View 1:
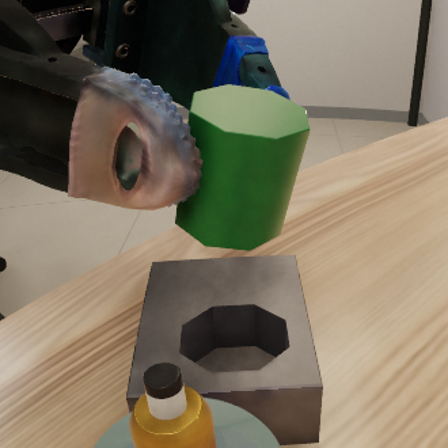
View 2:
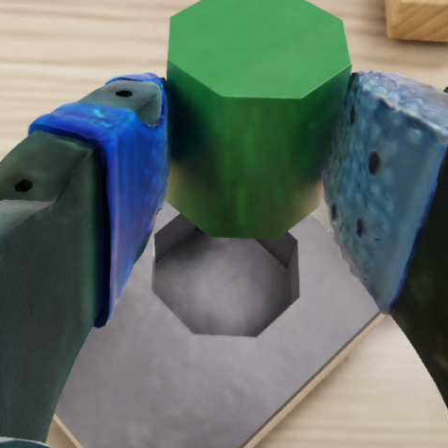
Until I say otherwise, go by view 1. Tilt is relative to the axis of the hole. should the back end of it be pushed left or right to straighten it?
left

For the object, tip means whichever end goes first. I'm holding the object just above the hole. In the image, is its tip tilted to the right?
No

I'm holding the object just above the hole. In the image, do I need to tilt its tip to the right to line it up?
Yes

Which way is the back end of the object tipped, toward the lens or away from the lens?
Toward the lens

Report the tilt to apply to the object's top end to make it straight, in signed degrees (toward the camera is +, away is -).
-11°

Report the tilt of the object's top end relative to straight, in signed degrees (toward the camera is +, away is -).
+11°
